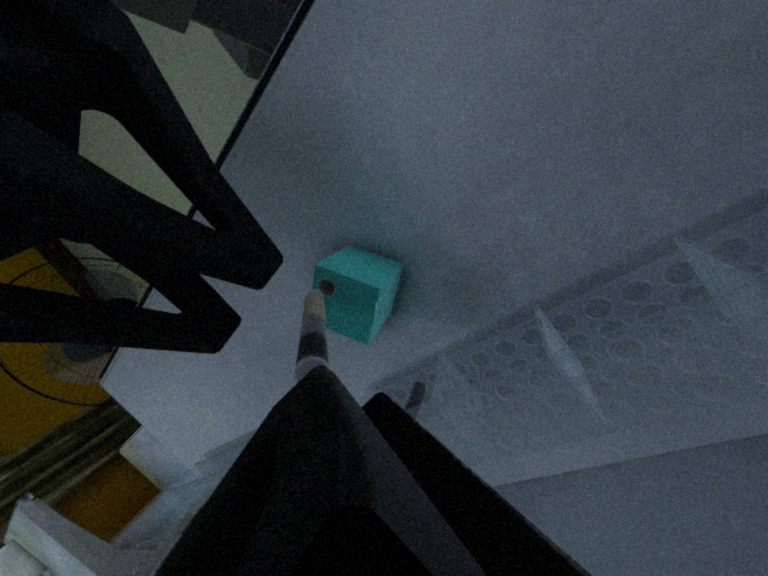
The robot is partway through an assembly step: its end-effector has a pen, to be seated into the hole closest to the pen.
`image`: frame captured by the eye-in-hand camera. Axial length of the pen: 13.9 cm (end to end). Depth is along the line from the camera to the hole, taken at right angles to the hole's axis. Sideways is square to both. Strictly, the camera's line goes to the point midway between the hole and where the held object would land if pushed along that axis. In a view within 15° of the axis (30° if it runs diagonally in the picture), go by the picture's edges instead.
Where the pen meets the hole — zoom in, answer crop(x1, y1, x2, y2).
crop(220, 230, 340, 350)
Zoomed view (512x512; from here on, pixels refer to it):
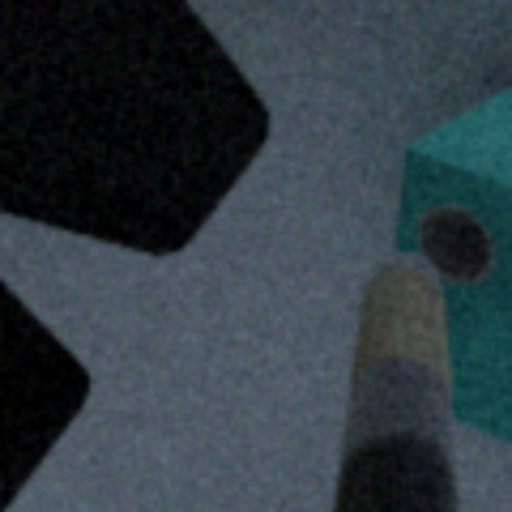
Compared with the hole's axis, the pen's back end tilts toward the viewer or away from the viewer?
Toward
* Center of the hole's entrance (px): (454, 245)
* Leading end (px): (403, 282)
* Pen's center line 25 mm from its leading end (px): (401, 344)
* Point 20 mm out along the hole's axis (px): (371, 306)
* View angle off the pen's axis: 16 degrees
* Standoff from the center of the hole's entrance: 12.0 mm
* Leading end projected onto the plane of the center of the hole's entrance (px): (450, 247)
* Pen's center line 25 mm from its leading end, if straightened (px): (280, 372)
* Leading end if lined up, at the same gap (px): (407, 280)
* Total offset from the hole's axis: 0.7 mm
